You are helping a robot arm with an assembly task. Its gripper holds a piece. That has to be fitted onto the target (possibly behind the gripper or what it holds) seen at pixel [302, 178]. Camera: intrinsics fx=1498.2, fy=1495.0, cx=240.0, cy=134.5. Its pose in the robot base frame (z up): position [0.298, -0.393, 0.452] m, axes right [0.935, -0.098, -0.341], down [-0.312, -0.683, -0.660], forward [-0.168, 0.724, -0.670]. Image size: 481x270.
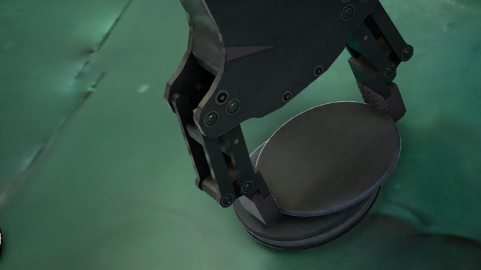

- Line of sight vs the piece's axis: 47 deg

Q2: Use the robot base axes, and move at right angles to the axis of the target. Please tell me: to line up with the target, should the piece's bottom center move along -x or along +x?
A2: -x

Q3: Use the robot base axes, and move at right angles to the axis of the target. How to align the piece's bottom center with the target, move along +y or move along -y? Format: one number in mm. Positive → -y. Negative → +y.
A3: 2
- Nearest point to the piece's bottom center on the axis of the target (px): (299, 172)

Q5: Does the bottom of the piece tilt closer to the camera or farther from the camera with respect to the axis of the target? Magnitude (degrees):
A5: 1 deg closer
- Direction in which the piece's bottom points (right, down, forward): [0.35, 0.67, 0.65]

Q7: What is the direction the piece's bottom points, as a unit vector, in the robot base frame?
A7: [0.00, -0.02, -1.00]

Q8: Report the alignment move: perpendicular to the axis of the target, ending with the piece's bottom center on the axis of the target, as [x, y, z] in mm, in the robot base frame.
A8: [-12.8, -1.7, 0.0]
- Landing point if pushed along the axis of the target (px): (330, 166)
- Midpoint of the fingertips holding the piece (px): (327, 164)
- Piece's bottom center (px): (327, 159)

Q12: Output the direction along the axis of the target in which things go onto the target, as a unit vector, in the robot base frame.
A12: [0.00, 0.00, -1.00]
